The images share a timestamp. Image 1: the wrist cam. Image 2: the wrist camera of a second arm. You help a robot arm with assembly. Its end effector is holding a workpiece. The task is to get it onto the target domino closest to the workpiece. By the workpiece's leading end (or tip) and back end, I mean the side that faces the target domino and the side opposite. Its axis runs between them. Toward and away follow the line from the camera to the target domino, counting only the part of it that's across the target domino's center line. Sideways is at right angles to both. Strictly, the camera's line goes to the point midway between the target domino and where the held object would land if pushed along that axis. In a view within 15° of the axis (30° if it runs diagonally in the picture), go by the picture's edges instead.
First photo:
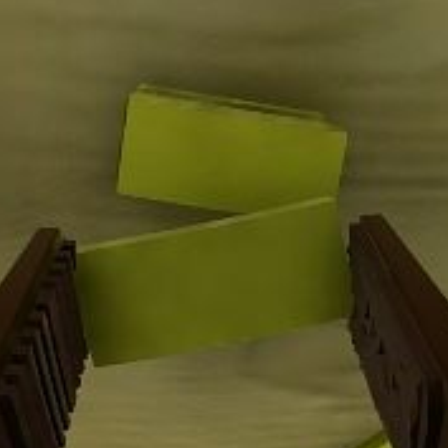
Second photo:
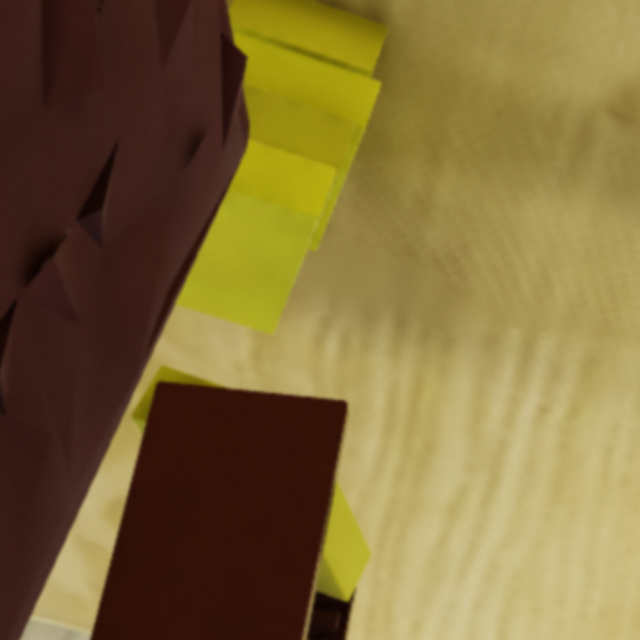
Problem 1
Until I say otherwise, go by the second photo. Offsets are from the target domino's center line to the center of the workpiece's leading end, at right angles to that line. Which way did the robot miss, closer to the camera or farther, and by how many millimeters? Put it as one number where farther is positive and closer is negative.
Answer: +1.2 mm

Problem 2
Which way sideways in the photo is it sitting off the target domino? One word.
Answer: right

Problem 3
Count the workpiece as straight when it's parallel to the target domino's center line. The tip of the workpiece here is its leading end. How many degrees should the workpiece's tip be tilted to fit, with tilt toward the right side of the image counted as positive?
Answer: -9°

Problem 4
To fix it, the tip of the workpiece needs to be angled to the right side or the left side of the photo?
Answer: It needs to be angled to the left side.
